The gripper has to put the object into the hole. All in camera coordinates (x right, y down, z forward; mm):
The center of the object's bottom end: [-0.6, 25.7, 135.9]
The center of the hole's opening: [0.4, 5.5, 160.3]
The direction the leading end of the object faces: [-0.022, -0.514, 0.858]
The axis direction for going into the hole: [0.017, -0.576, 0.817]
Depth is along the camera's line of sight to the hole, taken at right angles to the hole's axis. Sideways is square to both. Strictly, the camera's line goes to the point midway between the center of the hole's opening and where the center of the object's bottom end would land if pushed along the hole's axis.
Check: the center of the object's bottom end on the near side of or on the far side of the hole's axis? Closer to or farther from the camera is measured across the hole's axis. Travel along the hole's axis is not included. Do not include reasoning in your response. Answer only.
Far side
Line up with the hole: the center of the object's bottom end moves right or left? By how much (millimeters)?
0 mm
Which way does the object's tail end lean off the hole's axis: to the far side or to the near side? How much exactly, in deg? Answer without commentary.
Near side, 4°
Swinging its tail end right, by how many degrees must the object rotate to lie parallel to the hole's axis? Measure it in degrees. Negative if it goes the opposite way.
-2
